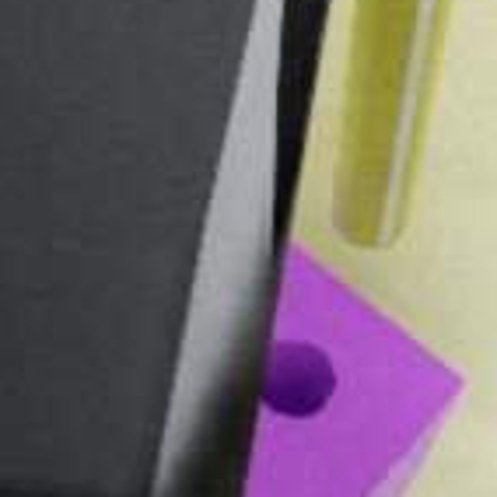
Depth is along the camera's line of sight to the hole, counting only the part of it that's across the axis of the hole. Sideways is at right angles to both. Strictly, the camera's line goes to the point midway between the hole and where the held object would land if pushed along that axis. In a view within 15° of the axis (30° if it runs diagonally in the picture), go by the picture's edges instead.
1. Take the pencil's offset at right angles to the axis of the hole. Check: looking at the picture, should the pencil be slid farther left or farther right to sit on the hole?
Farther left
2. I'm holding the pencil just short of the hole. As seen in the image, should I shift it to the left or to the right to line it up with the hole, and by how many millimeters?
To the left, 1 mm
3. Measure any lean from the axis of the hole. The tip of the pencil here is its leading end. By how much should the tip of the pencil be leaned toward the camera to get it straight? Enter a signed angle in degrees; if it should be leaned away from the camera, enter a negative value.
5°
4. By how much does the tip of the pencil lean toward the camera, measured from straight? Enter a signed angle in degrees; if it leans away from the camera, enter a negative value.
-5°
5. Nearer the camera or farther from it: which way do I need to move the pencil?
Nearer the camera.
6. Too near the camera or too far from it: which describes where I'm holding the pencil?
Too far from it.
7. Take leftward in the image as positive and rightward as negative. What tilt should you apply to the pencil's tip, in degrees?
6°
